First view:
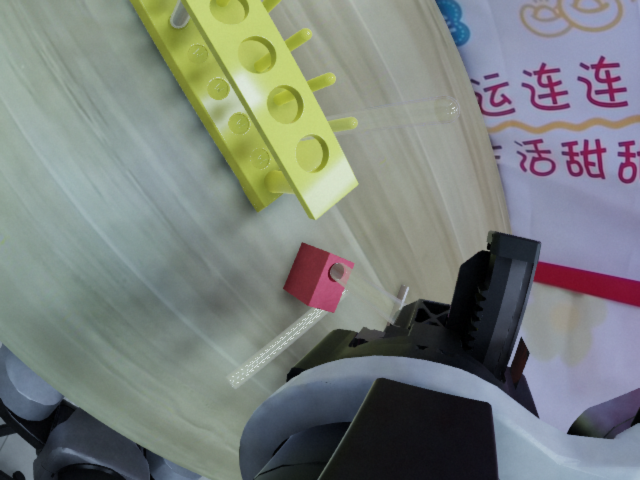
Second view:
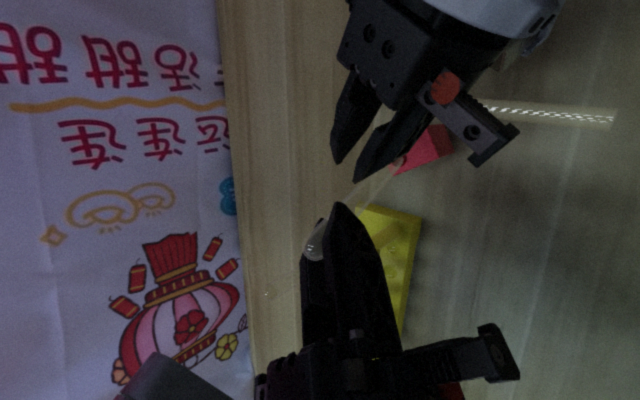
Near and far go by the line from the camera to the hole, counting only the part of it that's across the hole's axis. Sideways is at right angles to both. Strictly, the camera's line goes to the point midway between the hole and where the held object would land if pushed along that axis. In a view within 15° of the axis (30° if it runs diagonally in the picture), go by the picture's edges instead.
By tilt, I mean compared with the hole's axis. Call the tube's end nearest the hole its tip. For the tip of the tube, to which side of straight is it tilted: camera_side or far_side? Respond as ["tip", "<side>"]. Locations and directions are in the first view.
["tip", "far_side"]
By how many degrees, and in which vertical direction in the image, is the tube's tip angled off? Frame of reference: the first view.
5° up
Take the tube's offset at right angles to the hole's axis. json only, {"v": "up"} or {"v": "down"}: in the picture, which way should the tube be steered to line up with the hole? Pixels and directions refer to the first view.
{"v": "down"}
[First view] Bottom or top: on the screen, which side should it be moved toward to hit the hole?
bottom
